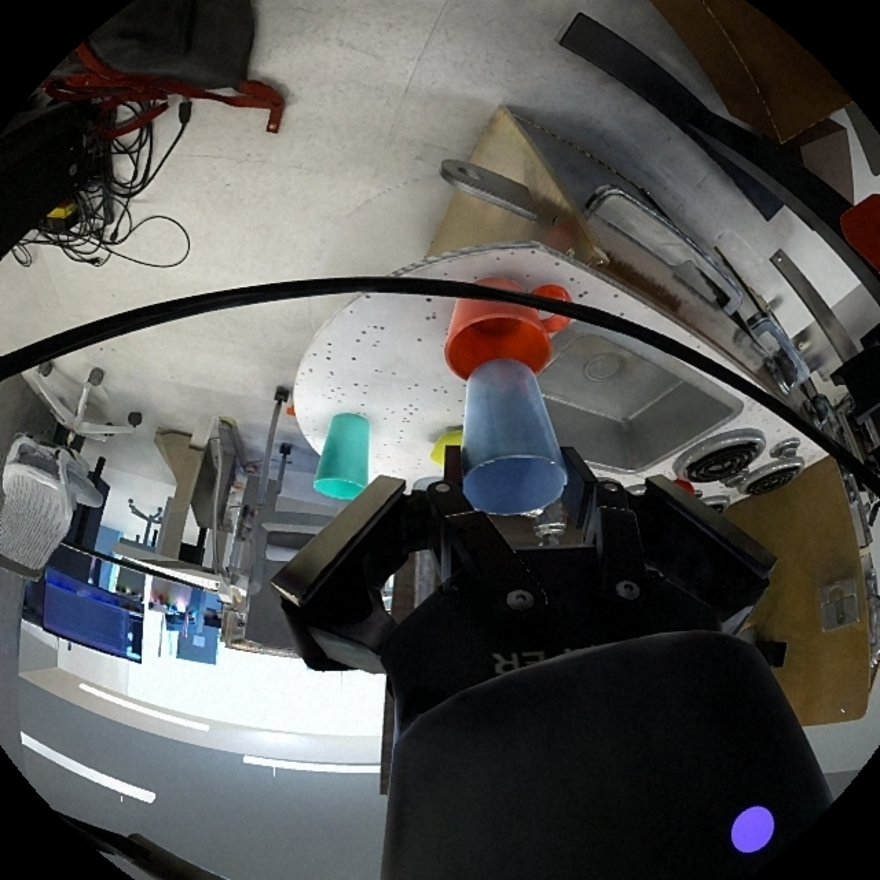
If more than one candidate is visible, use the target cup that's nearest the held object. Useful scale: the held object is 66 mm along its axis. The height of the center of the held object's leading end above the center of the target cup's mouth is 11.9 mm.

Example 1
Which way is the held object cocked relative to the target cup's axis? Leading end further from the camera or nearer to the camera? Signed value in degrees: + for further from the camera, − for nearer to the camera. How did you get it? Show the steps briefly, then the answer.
If it were straight, the held object would be seen about 53° from end-on
It's seen about 43° from end-on
Its back end leans 53 - 43 = 10° nearer to the camera, so its leading end points further from the camera
Answer: 10
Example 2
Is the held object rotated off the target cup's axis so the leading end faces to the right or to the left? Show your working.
Leading end at [501, 384]
50 mm back along its center line: [510, 460]
If it were straight, that would be at [507, 469]
The difference has a component of 3.4 px to the right
At about 2.14 px/mm, that's 3.4 / 2.14 = 1.6 mm
Its back end leans asin(1.6 / 50) = 2° that way, so its leading end points to the left
Answer: Left
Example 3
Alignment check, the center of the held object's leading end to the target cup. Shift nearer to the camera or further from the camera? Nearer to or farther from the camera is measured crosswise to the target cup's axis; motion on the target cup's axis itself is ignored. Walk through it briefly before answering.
Leading end at [501, 384], target cup at [498, 354]
Gap along the axis ≈ 11.9 mm
Pushed straight in, it lands at [500, 368]
Its miss has a component of 13.2 px further from the camera
Scale that way ≈ 1.18 px/mm
Offset = 13.2 / 1.18 = 11.2 mm
Answer: Nearer
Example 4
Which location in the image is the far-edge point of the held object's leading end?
[503, 408]
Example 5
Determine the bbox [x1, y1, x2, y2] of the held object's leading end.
[466, 357, 535, 408]
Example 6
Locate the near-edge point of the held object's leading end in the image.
[499, 357]
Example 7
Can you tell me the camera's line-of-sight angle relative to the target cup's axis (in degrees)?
48
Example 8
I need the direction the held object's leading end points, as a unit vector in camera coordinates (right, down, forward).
[0.03, -0.78, 0.62]
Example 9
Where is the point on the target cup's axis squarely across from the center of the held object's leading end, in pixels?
[500, 371]
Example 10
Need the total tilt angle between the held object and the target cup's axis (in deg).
10
